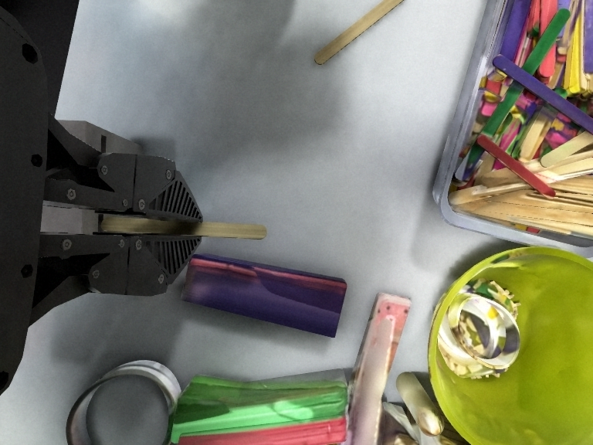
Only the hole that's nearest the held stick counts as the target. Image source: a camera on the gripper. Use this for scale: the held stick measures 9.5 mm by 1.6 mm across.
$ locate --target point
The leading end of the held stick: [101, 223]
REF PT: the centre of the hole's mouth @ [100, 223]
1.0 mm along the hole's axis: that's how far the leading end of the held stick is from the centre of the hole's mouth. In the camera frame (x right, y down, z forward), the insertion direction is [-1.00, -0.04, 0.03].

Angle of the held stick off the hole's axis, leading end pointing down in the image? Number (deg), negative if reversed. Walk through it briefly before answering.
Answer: Leading end at [101, 223]
50 mm back along its center line: [175, 227]
If it were straight, that would be at [176, 227]
The difference has a component of 0.5 px down in the image
At about 1.54 px/mm, that's 0.5 / 1.54 = 0.3 mm
Its back end leans asin(0.3 / 50) = 0° that way
So: 0
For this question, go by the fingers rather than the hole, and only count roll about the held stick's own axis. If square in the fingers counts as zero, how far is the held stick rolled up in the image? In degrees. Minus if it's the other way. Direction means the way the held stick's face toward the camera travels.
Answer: 19
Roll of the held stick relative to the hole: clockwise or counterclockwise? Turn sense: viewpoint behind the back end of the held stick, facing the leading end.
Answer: Clockwise
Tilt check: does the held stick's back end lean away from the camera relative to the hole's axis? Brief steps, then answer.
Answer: Leading end at [101, 223]
50 mm back along its center line: [175, 227]
If it were straight, that would be at [176, 227]
The difference has a component of 1.3 px toward the camera
At about 0.62 px/mm, that's 1.3 / 0.62 = 2.1 mm
Its back end leans asin(2.1 / 50) = 2° that way, so its leading end points away from the camera
So: No
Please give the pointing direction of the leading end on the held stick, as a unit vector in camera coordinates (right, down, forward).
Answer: [-1.00, -0.05, 0.07]
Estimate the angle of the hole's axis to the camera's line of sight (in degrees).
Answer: 57°
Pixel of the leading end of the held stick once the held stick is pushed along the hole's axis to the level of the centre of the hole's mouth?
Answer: [100, 223]
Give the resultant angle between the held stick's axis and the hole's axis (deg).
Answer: 2°
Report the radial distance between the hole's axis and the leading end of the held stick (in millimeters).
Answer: 0.2 mm
